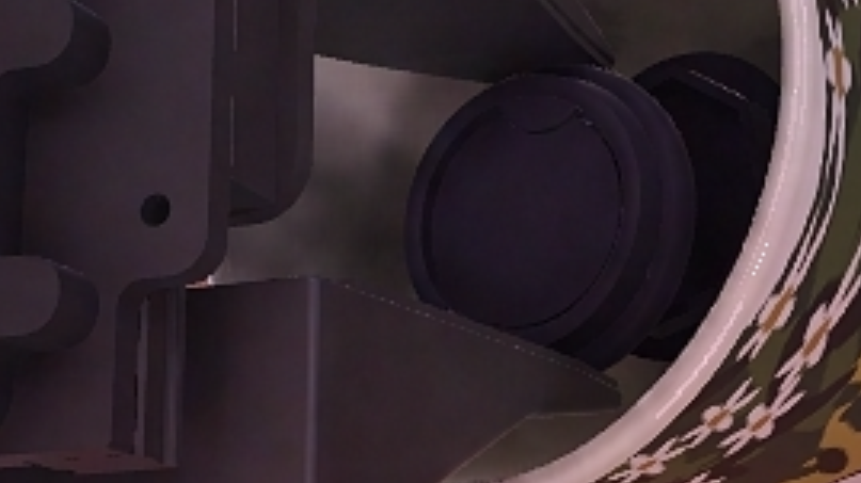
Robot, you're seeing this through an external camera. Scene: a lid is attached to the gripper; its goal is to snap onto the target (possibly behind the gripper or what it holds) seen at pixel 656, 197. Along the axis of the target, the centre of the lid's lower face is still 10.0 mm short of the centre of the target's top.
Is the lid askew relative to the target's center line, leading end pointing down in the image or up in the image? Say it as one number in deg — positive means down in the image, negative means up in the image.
+2
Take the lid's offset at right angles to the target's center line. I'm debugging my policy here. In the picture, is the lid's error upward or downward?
Downward
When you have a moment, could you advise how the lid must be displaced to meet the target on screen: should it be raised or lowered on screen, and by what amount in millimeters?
Raised, 6 mm
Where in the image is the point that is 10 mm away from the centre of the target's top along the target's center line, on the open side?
(600, 179)
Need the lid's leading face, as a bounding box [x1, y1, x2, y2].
[422, 67, 697, 390]
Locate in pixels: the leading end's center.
(554, 226)
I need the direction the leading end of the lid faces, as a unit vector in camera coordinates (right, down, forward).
[0.53, 0.24, 0.81]
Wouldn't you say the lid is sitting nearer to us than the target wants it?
No
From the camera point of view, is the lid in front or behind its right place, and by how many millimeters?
Behind, 4 mm
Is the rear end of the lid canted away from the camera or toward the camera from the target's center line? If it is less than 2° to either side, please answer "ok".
toward
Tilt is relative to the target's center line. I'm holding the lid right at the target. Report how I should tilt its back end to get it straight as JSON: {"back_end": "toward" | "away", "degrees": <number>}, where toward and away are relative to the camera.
{"back_end": "away", "degrees": 6}
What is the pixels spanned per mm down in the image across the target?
9.0
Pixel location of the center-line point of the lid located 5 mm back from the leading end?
(529, 216)
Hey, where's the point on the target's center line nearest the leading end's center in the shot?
(600, 179)
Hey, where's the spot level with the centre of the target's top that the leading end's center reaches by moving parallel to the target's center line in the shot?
(610, 243)
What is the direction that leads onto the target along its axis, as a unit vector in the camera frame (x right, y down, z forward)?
[0.62, 0.23, 0.75]
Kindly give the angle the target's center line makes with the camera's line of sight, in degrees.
39°
